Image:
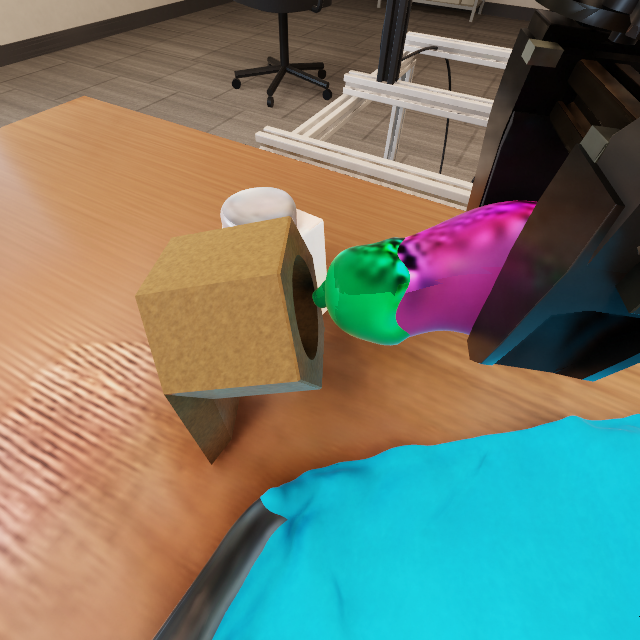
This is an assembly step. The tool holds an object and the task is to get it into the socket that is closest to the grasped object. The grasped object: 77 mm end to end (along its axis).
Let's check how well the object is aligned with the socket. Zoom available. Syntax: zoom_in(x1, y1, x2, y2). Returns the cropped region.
zoom_in(230, 180, 510, 460)
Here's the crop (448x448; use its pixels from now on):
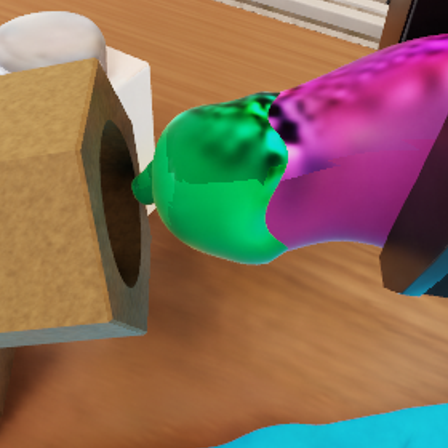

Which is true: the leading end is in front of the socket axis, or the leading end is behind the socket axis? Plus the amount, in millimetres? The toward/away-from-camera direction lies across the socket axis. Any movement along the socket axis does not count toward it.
0.3 mm in front

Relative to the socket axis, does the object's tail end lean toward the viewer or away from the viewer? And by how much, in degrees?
0.3° toward

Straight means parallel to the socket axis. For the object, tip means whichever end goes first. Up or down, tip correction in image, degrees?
Down 3.9°

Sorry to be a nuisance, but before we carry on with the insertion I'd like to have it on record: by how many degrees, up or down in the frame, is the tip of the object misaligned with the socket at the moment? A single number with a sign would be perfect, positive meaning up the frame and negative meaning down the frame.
+3.9°
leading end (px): [132, 189]
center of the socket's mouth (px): [124, 203]
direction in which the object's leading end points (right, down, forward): [-0.98, 0.06, 0.18]
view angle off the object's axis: 78.7°
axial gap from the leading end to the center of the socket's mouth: 1.9 mm
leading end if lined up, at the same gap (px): [135, 202]
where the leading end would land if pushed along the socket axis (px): [122, 190]
